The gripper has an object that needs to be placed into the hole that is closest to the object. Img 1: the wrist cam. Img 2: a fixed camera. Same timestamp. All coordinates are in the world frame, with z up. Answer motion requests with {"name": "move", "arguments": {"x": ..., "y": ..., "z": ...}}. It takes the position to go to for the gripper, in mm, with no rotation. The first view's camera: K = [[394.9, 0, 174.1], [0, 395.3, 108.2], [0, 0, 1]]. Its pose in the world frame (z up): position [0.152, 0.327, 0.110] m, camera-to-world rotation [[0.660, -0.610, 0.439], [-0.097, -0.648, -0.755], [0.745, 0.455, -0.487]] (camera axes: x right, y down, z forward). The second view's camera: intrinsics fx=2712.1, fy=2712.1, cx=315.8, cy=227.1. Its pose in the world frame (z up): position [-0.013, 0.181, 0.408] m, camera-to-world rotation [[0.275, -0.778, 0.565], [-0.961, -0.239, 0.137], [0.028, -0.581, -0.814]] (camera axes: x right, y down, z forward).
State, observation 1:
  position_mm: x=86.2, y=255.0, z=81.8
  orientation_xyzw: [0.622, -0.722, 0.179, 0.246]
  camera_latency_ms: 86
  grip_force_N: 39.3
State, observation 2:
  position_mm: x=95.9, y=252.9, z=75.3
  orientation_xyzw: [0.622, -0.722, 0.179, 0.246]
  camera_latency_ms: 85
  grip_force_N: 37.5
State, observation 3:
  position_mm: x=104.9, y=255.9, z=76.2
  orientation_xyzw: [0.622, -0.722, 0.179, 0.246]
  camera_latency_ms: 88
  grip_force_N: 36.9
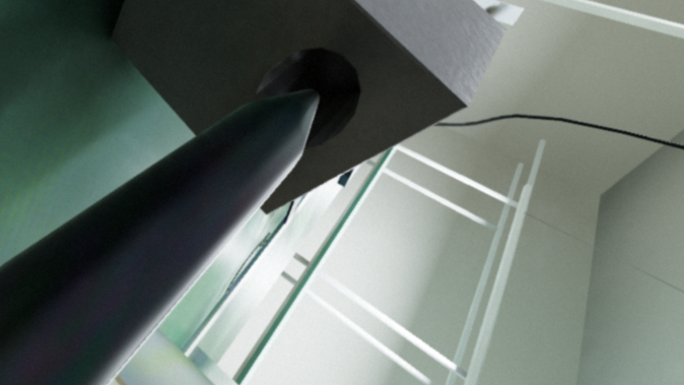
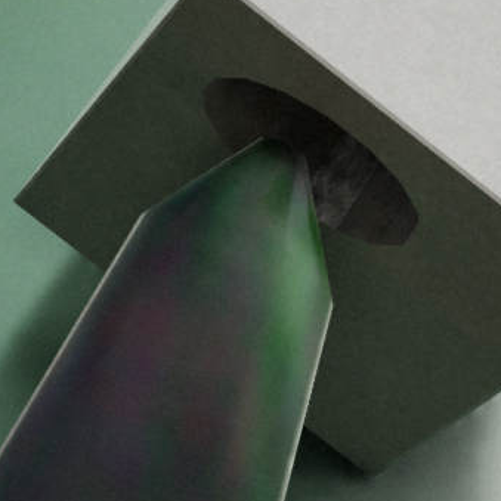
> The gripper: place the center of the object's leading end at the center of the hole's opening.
{"name": "move", "arguments": {"x": 105.7, "y": 251.7, "z": 73.9}}
